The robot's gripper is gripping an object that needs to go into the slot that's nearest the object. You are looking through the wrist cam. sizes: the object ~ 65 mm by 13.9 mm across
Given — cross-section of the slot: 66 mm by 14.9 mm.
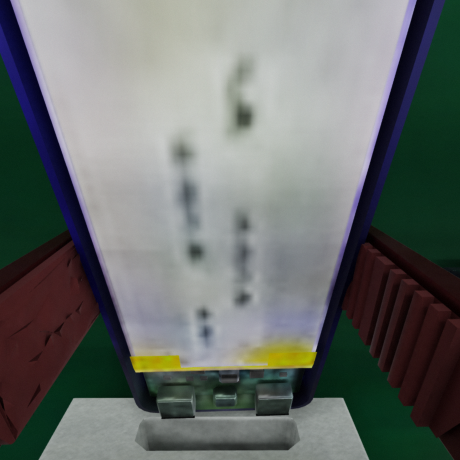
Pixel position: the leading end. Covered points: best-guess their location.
(225, 402)
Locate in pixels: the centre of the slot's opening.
(218, 432)
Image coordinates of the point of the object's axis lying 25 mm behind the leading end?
(224, 364)
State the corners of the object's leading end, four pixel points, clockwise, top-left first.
(152, 390), (296, 386), (302, 414), (147, 419)
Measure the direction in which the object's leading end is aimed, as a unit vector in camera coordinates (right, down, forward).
[0.00, 0.79, 0.62]
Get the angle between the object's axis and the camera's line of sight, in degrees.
28
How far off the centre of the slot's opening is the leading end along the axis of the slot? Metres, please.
0.0155 m
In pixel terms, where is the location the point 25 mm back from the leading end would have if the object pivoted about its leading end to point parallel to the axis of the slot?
(225, 352)
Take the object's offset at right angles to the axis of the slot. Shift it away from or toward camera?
Toward
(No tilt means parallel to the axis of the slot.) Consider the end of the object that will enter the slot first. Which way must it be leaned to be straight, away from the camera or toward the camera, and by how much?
Toward the camera, 12°
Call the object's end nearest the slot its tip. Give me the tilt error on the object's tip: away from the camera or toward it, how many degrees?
Away from the camera, 12°
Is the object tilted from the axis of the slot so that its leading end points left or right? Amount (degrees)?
1 deg right
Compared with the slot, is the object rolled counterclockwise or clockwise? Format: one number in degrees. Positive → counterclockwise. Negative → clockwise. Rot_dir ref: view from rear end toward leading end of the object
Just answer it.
+1
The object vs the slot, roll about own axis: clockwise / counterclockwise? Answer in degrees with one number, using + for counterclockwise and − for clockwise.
+1
